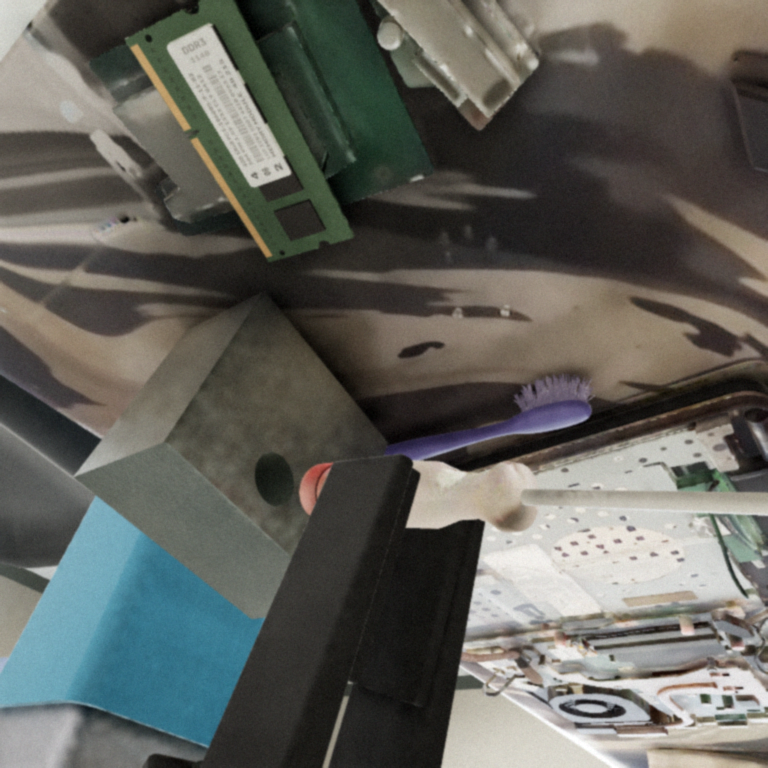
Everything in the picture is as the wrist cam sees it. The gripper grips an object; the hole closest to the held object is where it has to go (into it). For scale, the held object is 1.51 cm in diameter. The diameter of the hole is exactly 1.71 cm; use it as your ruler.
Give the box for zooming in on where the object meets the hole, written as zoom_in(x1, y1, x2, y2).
zoom_in(140, 310, 540, 710)
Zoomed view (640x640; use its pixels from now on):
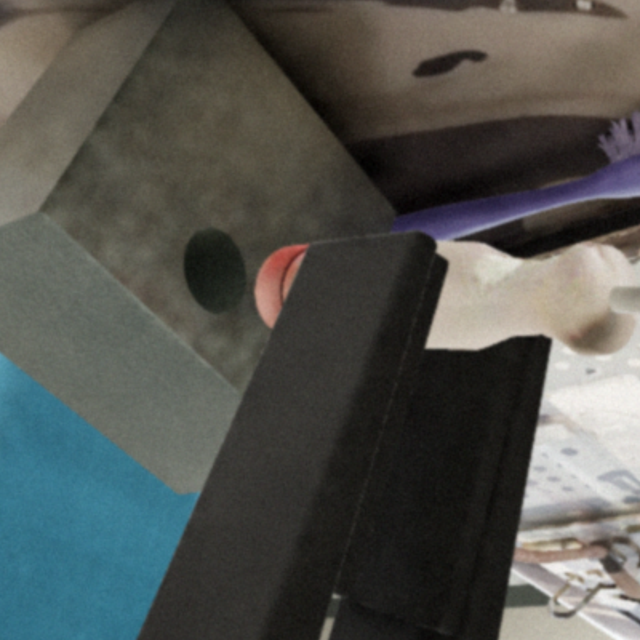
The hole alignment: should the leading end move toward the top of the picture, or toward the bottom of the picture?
up
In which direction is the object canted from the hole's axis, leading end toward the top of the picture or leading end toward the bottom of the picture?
up
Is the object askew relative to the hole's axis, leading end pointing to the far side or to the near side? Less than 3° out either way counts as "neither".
far side
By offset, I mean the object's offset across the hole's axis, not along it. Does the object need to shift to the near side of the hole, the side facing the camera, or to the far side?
far
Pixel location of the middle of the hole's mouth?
(216, 270)
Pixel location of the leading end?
(288, 290)
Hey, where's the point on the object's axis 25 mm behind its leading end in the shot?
(379, 292)
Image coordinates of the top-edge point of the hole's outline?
(205, 227)
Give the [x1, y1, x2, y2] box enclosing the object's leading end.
[250, 246, 324, 334]
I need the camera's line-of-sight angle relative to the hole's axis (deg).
48
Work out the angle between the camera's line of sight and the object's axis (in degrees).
33
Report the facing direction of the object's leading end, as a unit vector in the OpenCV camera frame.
[-0.63, 0.12, 0.77]
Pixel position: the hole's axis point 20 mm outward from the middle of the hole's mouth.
(296, 247)
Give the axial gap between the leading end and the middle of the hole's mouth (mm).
24.5
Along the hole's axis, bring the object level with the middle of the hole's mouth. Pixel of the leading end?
(185, 317)
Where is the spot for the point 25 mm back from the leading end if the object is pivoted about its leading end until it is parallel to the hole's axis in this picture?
(411, 257)
